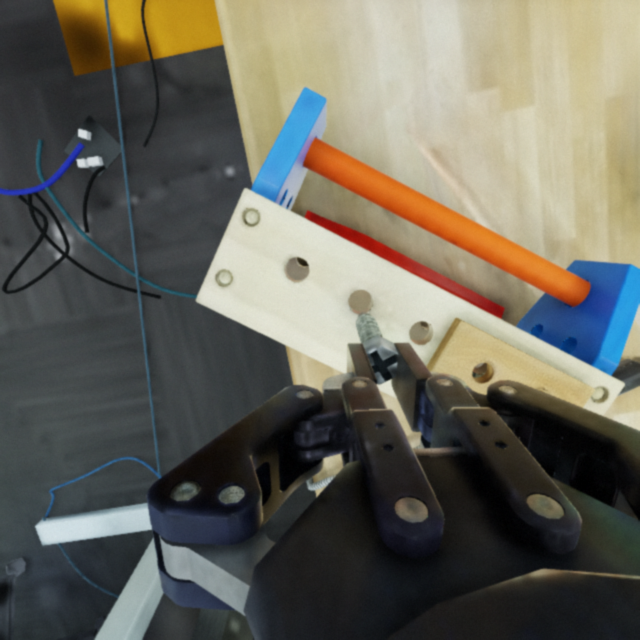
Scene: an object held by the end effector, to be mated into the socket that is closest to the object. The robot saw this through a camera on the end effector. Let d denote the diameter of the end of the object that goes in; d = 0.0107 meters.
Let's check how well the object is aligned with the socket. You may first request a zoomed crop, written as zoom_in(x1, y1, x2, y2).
zoom_in(310, 260, 410, 360)
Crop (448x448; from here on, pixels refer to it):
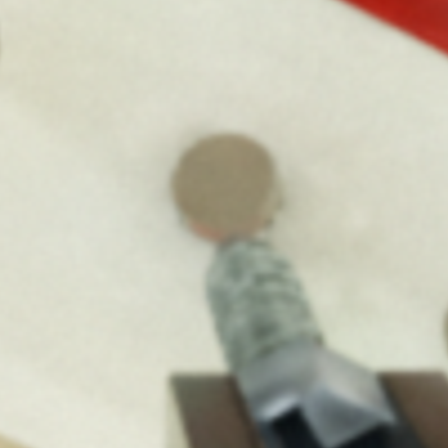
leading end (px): (241, 257)
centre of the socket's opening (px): (226, 188)
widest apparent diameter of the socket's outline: 111 px
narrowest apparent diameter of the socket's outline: 106 px
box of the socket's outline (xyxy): [172, 133, 281, 242]
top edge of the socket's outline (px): (228, 133)
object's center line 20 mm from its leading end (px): (266, 330)
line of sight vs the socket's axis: 11°
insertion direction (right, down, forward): [0.01, -0.21, 0.98]
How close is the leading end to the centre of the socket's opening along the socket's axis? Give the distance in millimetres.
Can't tell exactly when looking along the axis: roughly 0 to 19 mm. A look from the side would help.
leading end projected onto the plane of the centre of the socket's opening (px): (234, 241)
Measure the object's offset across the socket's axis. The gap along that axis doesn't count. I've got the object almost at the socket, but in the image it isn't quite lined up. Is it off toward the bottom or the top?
bottom
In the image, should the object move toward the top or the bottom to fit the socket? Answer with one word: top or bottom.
top
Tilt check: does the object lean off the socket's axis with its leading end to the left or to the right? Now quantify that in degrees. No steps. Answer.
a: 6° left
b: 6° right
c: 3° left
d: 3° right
c
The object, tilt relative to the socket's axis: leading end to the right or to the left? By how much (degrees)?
left, 3°
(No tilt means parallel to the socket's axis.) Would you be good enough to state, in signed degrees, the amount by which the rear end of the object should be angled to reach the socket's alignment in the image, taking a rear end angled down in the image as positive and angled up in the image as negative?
-12°
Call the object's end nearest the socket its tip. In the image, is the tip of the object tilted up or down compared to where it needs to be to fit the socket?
up
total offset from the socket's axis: 7.0 mm
